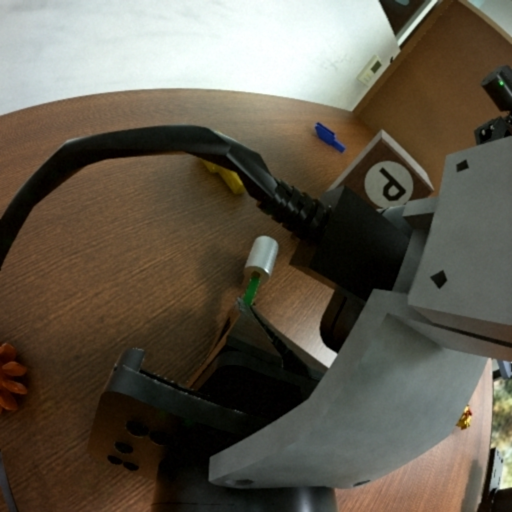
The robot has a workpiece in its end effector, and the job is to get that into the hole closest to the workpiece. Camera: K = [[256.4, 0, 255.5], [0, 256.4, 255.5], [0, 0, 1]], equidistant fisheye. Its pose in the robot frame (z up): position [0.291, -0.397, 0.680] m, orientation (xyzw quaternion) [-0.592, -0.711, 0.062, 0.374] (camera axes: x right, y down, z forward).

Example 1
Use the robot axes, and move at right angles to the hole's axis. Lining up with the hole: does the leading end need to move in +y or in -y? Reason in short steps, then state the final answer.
Move right ≈ -0.2 mm, along [0.25, 0.93, 0.28]
Move away from the camera ≈ -3.3 mm, along [0.07, 0.27, -0.96]
y: -0.2 × 0.93 + -3.3 × 0.27 = -1.1 mm
=> -y

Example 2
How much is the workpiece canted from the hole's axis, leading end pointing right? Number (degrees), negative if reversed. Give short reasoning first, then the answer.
Leading end at x=255, y=278
10 mm back along its center line: x=251, y=290
If it were straight, that would be at x=251, y=289
The difference has a component of 0.5 px left
At about 1.54 px/mm, that's 0.5 / 1.54 = 0.3 mm
Its rear end leans asin(0.3 / 10) = 2° that way, so its leading end points right
=> 2

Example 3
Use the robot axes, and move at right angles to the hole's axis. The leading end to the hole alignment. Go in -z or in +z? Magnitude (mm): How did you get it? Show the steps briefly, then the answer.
Move right ≈ -0.2 mm, along [0.25, 0.93, 0.28]
Move away from the camera ≈ -3.3 mm, along [0.07, 0.27, -0.96]
z: -0.2 × 0.28 + -3.3 × -0.96 = 3.1 mm
=> +z, 3.1 mm

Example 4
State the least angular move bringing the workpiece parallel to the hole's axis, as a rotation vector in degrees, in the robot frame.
[-1, -5, 0]

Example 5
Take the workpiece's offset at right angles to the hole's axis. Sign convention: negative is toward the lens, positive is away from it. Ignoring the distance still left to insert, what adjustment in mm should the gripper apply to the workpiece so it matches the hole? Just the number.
-3.3

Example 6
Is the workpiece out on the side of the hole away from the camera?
Yes

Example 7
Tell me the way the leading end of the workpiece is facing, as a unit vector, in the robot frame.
[-0.96, 0.26, 0.09]
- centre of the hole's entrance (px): x=256, y=275
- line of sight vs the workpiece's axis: 57 degrees
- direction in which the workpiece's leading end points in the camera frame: [0.29, -0.74, 0.61]

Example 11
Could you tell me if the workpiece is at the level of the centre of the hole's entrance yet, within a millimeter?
yes
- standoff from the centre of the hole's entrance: 0.2 mm
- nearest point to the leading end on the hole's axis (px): x=256, y=275
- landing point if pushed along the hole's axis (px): x=255, y=278
